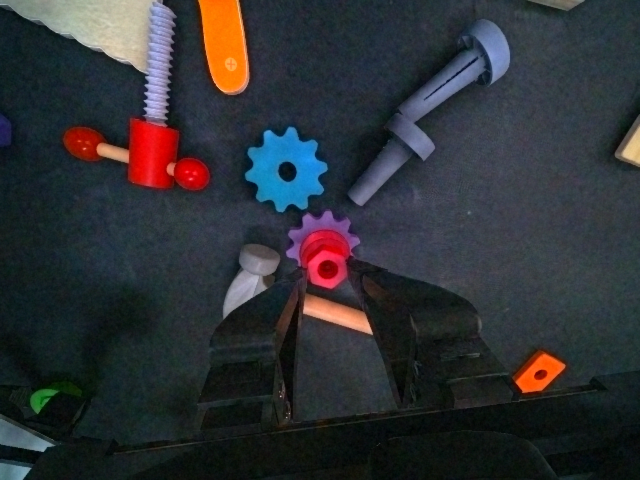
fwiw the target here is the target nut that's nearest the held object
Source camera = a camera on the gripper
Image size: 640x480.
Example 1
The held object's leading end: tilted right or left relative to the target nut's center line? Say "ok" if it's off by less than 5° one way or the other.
ok
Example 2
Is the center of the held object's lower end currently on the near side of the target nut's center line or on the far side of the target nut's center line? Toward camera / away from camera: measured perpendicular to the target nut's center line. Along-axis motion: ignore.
Far side
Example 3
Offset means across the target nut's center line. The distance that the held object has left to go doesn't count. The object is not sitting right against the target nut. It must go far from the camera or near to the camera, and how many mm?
Near to the camera, by 5.2 mm.
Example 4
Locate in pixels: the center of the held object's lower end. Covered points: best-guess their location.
(326, 262)
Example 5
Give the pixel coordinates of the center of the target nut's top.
(325, 254)
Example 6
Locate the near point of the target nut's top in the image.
(320, 230)
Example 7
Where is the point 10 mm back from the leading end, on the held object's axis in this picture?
(327, 267)
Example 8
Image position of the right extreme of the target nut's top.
(350, 250)
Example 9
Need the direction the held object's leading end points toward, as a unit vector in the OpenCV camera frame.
[-0.04, -0.29, 0.96]
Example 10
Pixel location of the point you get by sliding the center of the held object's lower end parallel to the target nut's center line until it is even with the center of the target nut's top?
(326, 262)
